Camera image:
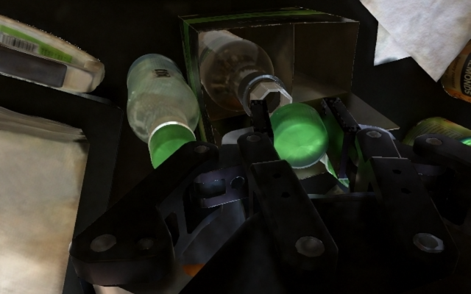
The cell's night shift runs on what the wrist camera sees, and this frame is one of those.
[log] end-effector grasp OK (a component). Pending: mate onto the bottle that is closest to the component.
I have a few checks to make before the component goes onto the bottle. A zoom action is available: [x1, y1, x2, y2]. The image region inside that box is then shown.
[230, 70, 330, 170]
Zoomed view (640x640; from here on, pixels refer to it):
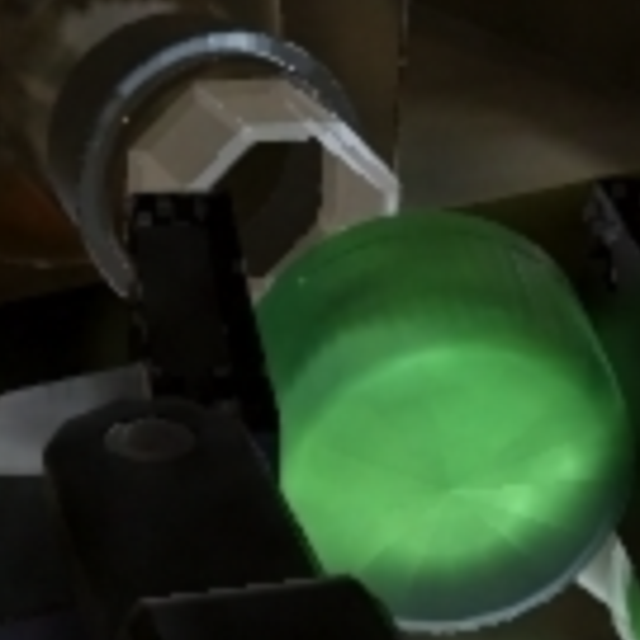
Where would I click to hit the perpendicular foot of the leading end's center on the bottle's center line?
(404, 339)
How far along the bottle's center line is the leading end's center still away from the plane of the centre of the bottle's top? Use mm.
23.7 mm
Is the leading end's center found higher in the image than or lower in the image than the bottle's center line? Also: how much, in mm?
lower, 2.4 mm
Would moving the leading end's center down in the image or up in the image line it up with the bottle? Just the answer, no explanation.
up
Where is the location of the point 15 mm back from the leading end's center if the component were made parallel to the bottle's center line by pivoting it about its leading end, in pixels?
(501, 448)
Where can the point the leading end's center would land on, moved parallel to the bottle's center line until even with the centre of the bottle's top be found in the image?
(293, 264)
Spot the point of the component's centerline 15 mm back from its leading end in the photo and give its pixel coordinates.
(445, 475)
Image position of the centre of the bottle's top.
(287, 237)
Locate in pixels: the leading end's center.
(411, 368)
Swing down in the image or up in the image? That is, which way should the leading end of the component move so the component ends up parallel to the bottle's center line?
down
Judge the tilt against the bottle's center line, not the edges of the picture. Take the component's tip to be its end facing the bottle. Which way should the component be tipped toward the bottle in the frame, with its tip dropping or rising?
dropping
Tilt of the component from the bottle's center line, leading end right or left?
right
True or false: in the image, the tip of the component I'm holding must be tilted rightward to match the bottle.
False
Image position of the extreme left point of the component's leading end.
(235, 364)
